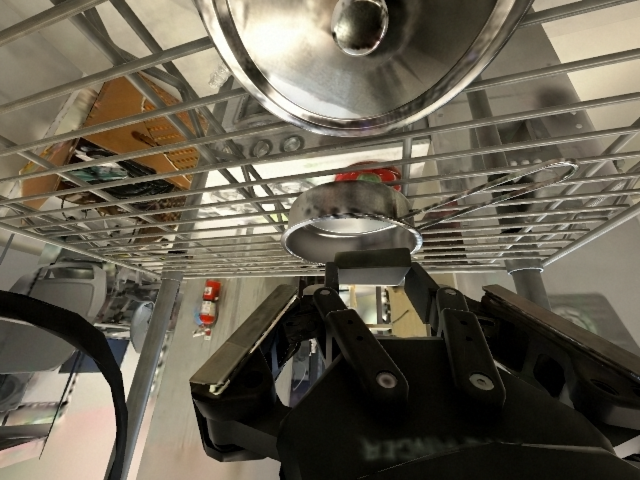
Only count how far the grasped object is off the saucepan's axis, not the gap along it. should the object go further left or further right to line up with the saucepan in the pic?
further left
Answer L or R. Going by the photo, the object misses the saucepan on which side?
R
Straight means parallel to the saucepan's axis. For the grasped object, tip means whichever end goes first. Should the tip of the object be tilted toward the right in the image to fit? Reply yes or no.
yes
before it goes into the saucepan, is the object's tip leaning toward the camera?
no
